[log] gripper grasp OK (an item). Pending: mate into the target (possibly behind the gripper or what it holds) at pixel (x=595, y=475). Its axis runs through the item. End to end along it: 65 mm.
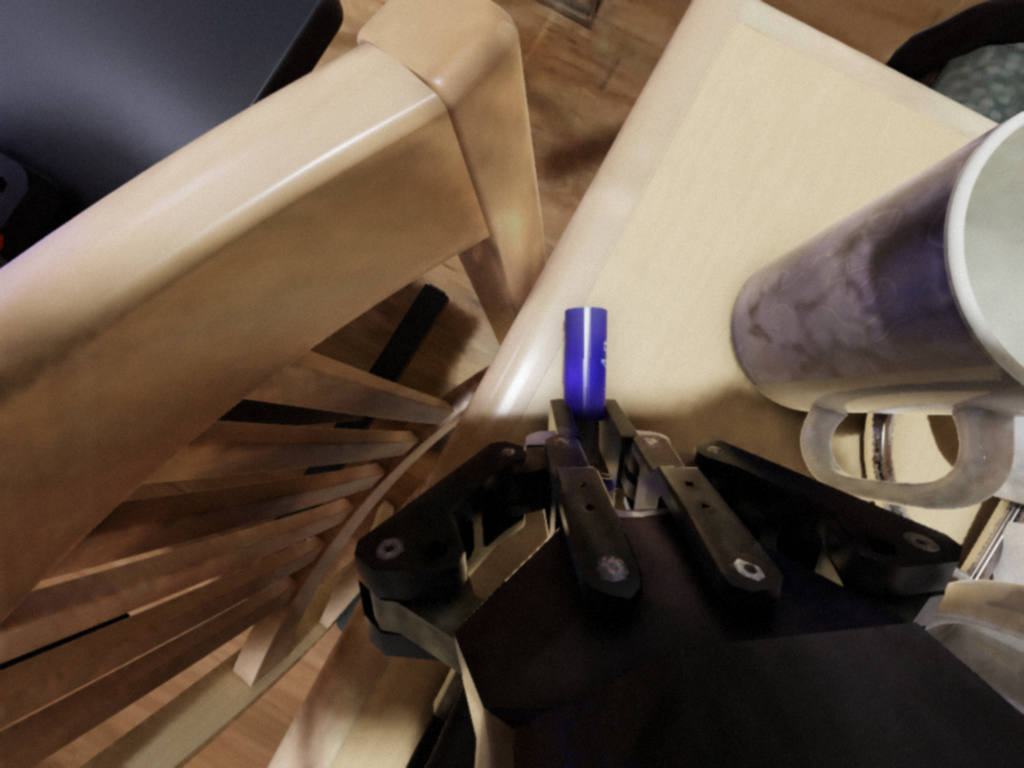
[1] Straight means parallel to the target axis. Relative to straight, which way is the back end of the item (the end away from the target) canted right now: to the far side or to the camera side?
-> Camera side
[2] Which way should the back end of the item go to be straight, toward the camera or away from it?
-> Away from the camera, by 4.3°.
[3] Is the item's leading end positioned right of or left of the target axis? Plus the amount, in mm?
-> Left, 5.5 mm
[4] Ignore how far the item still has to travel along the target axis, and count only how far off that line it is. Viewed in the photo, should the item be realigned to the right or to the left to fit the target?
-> Right
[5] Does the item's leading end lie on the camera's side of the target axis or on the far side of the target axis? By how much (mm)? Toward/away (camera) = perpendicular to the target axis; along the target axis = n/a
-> Unclear from this view: somewhere between 5.0 mm to the camera's side and 8.0 mm to the far side. I'd look again from closer, or from another side.
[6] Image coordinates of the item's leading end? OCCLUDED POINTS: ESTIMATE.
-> [583, 461]
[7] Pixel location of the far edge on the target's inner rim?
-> [595, 472]
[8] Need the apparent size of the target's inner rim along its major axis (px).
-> 36 px
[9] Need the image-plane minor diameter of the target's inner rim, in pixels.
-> 5 px
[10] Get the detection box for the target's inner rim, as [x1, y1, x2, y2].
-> [577, 471, 613, 478]
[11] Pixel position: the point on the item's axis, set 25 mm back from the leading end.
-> [584, 403]
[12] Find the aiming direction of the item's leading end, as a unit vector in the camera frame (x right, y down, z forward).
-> [-0.02, 1.00, 0.00]
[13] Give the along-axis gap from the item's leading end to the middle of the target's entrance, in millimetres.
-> 5.5 mm
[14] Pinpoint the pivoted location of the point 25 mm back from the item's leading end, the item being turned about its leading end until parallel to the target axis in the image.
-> [587, 403]
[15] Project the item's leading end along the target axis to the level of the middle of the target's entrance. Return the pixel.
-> [582, 474]
